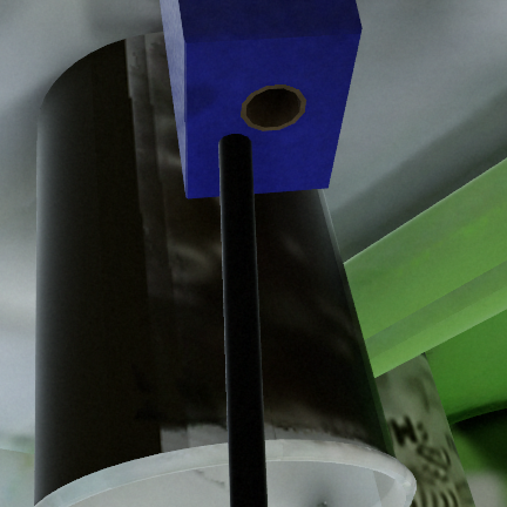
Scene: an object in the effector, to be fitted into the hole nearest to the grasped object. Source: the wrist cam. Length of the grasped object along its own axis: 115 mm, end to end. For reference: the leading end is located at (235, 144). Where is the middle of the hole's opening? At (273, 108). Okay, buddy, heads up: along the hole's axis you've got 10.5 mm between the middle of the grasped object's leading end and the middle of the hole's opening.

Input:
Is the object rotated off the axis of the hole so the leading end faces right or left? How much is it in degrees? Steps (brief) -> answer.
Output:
Leading end at (235, 144)
30 mm back along its center line: (243, 361)
If it were straight, that would be at (268, 354)
The difference has a component of 26.5 px left
At about 8.59 px/mm, that's 26.5 / 8.59 = 3.1 mm
Its back end leans asin(3.1 / 30) = 6° that way, so its leading end points right
=> right, 6°

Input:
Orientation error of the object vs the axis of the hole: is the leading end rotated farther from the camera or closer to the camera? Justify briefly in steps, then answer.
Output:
If it were straight, the object would be seen about 51° from end-on
It's seen about 54° from end-on
Its back end leans 54 - 51 = 3° farther from the camera, so its leading end points closer to the camera
=> closer

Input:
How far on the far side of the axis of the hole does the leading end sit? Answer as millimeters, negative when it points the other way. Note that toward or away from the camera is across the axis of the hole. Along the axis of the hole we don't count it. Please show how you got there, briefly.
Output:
Leading end at (235, 144), hole at (273, 108)
Gap along the axis ≈ 10.5 mm
Pushed straight in, it lands at (224, 78)
Its miss has a component of 38.0 px closer to the camera
Scale that way ≈ 5.21 px/mm
Offset = 38.0 / 5.21 = 7.3 mm
=> -7.3

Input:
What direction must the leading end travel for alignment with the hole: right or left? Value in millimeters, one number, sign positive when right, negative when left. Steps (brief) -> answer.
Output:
Leading end at (235, 144), hole at (273, 108)
Gap along the axis ≈ 10.5 mm
Pushed straight in, it lands at (224, 78)
Its miss has a component of 43.1 px left
Scale that way ≈ 7.45 px/mm
Offset = 43.1 / 7.45 = 5.8 mm
=> 5.8

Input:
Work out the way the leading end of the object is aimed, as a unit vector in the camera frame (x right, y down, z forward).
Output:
[-0.04, -0.95, 0.32]

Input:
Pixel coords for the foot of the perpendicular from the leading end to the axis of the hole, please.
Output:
(284, 171)
